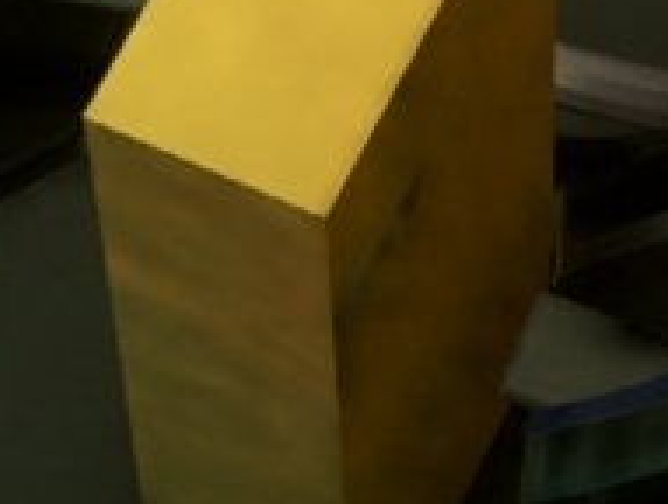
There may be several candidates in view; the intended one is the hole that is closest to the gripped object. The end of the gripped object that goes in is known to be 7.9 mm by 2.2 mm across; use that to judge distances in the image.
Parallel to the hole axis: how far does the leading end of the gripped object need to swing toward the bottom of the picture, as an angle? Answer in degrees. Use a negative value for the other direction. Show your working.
Leading end at [516, 342]
10 mm back along its center line: [656, 394]
If it were straight, that would be at [652, 399]
The difference has a component of 6.0 px toward the top of the picture
At about 14.95 px/mm, that's 6.0 / 14.95 = 0.4 mm
Its back end leans asin(0.4 / 10) = 2° that way, so its leading end points toward the bottom of the picture
Final answer: -2
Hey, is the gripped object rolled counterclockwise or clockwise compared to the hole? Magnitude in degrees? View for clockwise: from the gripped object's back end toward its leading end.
Counterclockwise, 4 degrees
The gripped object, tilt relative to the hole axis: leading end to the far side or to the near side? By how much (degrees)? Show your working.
If it were straight, the gripped object would be seen about 80° from end-on
It's seen about 88° from end-on
Its back end leans 88 - 80 = 8° to the far side, so its leading end points to the near side
Final answer: Near side, 8 degrees
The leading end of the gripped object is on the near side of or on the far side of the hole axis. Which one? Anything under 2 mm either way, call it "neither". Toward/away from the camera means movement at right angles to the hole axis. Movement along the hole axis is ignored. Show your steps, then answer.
Leading end at [516, 342], hole at [389, 238]
Gap along the axis ≈ 9.1 mm
Pushed straight in, it lands at [394, 291]
Its miss has a component of 25.3 px to the far side
Scale that way ≈ 3.06 px/mm
Offset = 25.3 / 3.06 = 8.3 mm
Final answer: Far side
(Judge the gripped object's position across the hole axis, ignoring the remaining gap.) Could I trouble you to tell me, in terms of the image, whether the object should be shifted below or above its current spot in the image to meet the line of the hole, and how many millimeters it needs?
Above, 3.1 mm
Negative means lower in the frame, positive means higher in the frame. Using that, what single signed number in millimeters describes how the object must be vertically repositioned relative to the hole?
+3.1 mm
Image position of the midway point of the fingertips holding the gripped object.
[660, 398]
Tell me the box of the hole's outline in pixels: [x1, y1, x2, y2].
[357, 173, 420, 304]
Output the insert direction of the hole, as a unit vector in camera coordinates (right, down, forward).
[-0.90, -0.37, 0.22]
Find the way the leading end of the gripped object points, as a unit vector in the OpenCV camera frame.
[-0.94, -0.35, 0.07]
